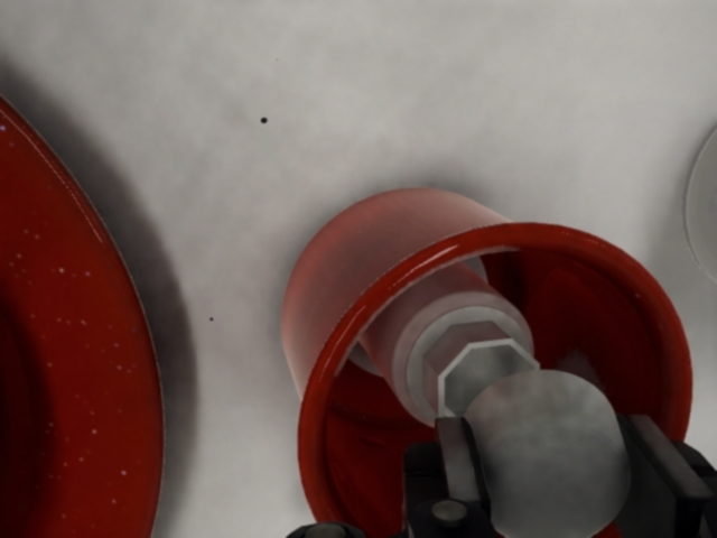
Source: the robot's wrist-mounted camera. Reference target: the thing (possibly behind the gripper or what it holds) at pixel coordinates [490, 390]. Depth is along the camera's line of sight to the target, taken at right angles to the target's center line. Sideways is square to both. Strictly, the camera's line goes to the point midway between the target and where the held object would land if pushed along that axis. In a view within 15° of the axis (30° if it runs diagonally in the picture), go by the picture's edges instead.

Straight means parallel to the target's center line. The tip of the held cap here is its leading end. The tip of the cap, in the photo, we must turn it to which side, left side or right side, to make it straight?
left
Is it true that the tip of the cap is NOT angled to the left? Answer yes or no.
yes
